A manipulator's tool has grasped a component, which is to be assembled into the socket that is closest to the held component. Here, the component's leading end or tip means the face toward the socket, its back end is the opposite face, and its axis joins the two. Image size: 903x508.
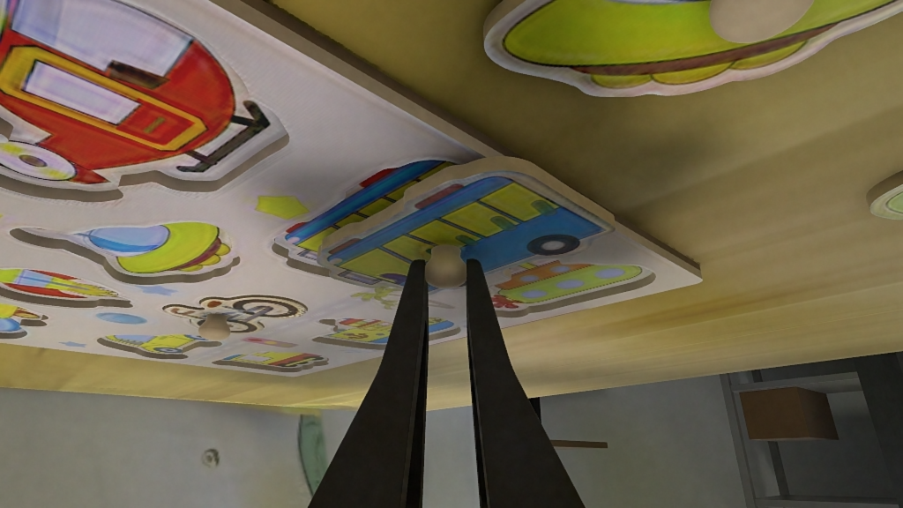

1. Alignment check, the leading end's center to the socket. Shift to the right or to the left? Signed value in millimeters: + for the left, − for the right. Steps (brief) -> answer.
Leading end at [447, 241], socket at [397, 241]
Gap along the axis ≈ 2.4 mm
Pushed straight in, it lands at [447, 233]
Its miss has a component of 50.0 px to the right
Scale that way ≈ 3.6 px/mm
Offset = 50.0 / 3.6 = 13.9 mm
=> 13.9

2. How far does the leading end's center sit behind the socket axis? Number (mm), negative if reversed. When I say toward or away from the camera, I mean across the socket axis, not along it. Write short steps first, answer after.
Leading end at [447, 241], socket at [397, 241]
Gap along the axis ≈ 2.4 mm
Pushed straight in, it lands at [447, 233]
Its miss has a component of 8.9 px toward the viewer
Scale that way ≈ 1.5 px/mm
Offset = 8.9 / 1.5 = 5.9 mm
=> -5.9

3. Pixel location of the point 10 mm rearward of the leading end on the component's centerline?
[447, 275]

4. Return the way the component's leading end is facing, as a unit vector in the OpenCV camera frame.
[0.00, -0.92, 0.39]

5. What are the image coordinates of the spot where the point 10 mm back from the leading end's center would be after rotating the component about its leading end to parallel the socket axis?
[447, 275]

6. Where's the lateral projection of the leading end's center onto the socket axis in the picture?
[397, 248]

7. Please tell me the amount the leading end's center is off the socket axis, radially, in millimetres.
15.1
